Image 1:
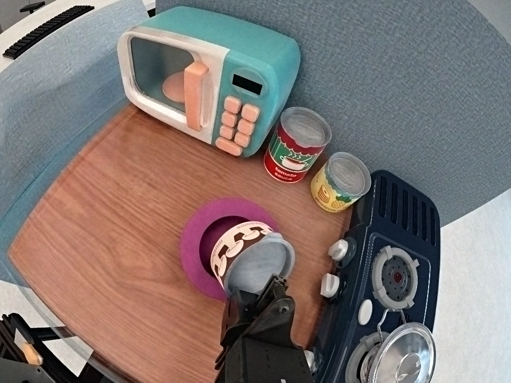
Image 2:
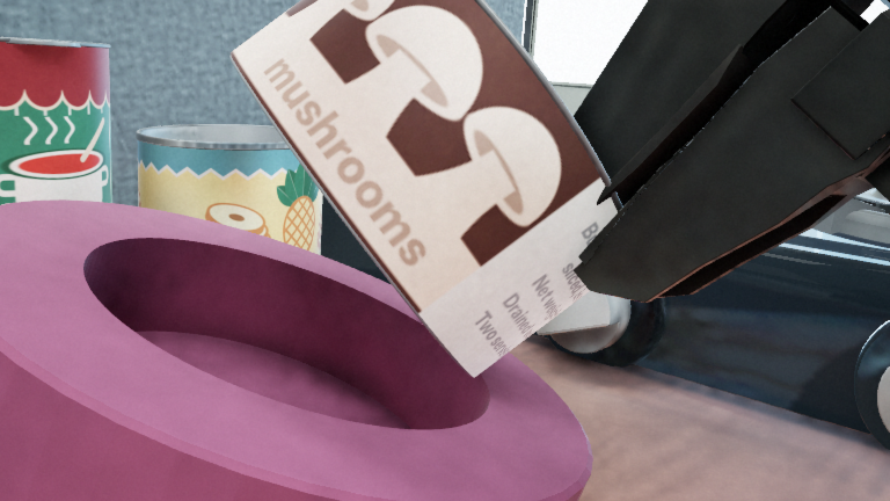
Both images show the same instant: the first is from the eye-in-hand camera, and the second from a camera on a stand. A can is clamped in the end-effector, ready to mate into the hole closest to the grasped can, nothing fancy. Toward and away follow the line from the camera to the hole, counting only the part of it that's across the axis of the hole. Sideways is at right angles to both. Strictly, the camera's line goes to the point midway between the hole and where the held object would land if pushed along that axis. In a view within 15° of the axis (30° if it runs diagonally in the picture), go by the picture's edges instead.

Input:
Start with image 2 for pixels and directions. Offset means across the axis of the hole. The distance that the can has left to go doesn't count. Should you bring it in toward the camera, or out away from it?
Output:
In toward the camera
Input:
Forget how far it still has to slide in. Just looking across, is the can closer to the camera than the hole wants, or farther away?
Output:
farther away
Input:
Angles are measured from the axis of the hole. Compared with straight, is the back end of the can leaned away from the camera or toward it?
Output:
Away from the camera
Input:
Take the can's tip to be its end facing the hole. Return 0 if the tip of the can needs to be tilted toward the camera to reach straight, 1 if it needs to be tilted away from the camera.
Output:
1
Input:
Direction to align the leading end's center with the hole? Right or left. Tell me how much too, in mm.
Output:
2 mm left
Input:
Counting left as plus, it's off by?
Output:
-2 mm
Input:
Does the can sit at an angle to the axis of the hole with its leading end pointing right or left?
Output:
left
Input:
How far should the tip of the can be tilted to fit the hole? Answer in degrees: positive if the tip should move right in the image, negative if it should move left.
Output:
+31°
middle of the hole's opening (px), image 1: [233, 250]
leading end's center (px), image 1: [244, 252]
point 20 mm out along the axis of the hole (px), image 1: [239, 251]
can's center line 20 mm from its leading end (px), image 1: [255, 265]
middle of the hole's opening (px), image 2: [300, 320]
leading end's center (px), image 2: [353, 220]
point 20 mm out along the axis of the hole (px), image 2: [343, 209]
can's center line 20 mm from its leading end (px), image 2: [448, 149]
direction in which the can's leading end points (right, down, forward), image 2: [-0.79, 0.61, -0.03]
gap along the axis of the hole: 18 mm
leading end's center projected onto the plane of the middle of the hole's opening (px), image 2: [315, 317]
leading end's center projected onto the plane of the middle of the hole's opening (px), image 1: [238, 251]
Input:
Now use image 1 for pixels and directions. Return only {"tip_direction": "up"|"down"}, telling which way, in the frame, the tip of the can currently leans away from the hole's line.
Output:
{"tip_direction": "up"}
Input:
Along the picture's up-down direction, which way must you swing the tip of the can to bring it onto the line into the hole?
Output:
Downward
